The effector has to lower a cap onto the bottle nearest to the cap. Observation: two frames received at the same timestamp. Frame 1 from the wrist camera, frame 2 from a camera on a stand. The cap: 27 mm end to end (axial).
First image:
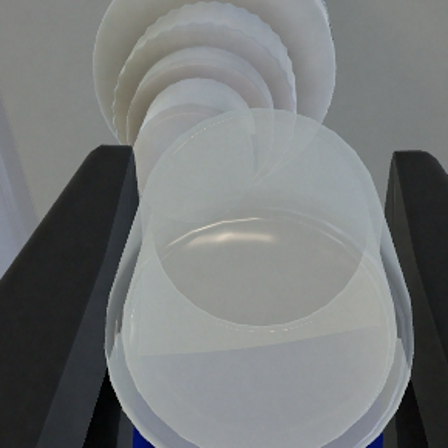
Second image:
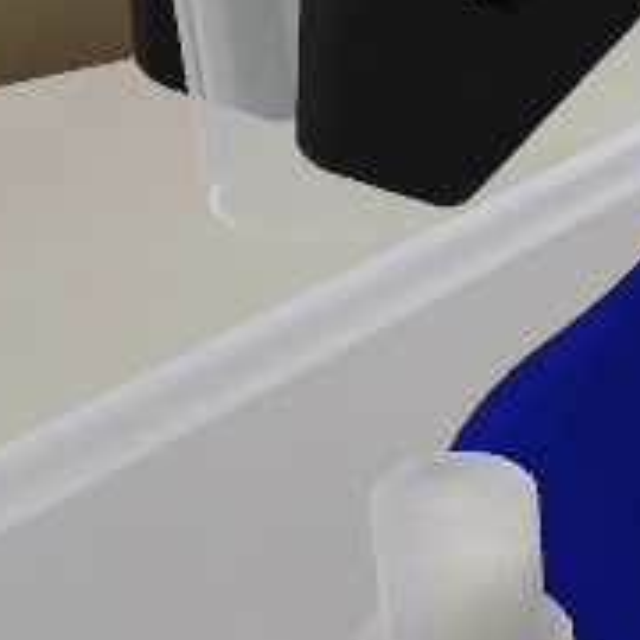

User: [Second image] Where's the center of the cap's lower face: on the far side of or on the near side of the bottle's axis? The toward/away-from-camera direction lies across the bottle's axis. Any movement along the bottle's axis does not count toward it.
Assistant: Far side
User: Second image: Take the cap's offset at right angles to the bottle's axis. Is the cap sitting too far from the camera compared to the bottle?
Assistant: Yes
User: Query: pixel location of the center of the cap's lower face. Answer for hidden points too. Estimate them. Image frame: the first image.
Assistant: (259,223)
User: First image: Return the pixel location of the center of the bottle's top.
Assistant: (191,166)
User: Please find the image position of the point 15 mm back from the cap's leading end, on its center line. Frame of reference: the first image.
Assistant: (258,286)
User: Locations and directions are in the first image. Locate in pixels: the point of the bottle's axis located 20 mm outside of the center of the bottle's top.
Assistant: (177,231)
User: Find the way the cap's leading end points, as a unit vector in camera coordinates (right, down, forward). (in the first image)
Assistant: [0.05, -0.25, 0.97]
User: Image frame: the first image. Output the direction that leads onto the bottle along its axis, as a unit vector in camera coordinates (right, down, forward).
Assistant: [0.06, -0.28, 0.96]
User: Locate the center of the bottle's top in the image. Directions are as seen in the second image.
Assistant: (453,486)
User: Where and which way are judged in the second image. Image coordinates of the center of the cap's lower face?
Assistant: (347,189)
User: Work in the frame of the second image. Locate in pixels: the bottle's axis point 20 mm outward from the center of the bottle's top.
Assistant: (434,261)
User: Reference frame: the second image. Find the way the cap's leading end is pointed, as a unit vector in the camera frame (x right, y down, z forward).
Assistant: [0.04, 0.85, 0.53]
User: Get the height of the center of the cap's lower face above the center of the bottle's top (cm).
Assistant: 2.42
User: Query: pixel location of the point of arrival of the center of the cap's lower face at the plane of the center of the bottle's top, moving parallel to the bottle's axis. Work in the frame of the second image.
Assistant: (374,462)
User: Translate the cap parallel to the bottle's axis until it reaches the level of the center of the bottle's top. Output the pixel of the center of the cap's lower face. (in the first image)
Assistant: (262,146)
